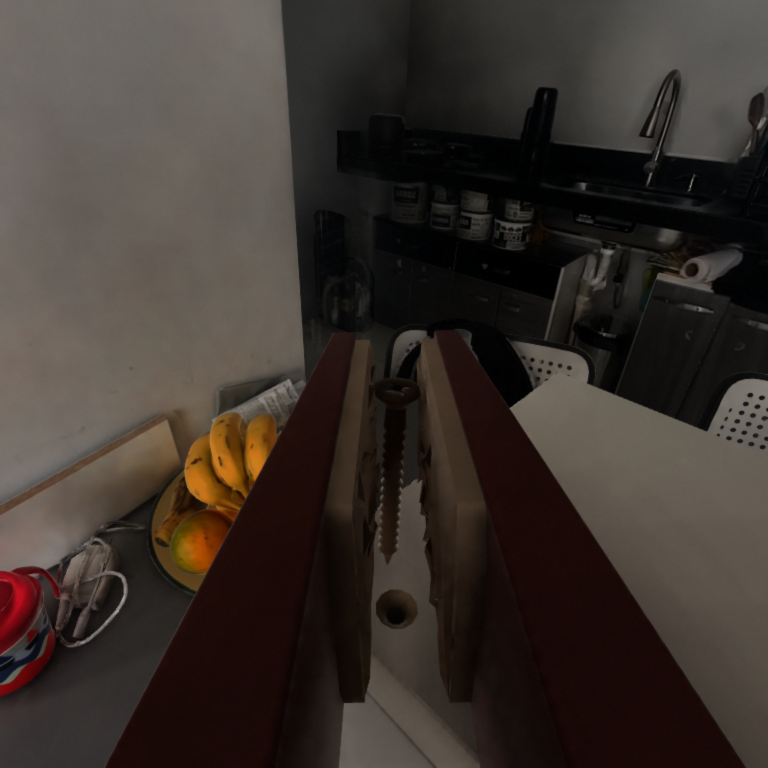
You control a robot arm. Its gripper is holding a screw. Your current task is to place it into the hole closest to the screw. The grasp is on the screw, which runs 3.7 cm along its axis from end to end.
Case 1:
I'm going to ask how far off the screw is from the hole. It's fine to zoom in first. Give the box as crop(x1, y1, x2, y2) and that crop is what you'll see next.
crop(290, 410, 590, 710)
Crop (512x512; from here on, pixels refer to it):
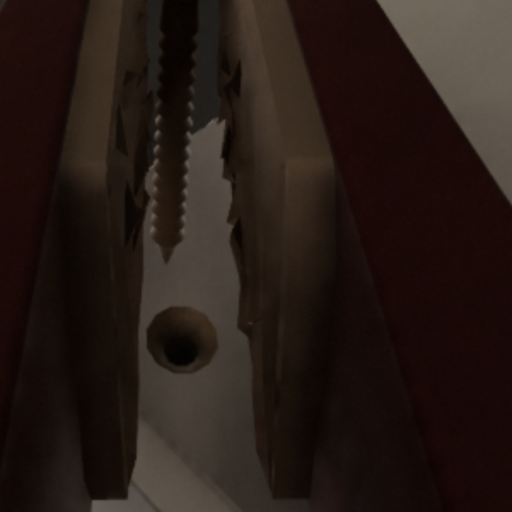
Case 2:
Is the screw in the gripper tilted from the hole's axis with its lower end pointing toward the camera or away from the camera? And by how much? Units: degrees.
toward, 5°
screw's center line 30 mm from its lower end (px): (179, 27)
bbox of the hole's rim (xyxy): [152, 311, 212, 367]
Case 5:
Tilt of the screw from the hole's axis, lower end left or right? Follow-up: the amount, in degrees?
0°
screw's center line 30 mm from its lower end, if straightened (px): (179, 44)
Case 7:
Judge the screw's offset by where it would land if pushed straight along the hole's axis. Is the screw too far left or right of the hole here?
left
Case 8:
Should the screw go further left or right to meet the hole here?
right
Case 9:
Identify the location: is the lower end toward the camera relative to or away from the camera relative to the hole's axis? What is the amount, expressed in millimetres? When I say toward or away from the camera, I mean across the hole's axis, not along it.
away, 3.9 mm
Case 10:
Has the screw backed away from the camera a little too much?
Yes
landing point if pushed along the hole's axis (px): (163, 303)
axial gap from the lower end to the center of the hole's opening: 6.6 mm
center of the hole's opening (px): (182, 338)
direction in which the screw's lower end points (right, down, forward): [-0.04, 0.89, 0.46]
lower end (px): (165, 266)
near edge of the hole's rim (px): (180, 368)
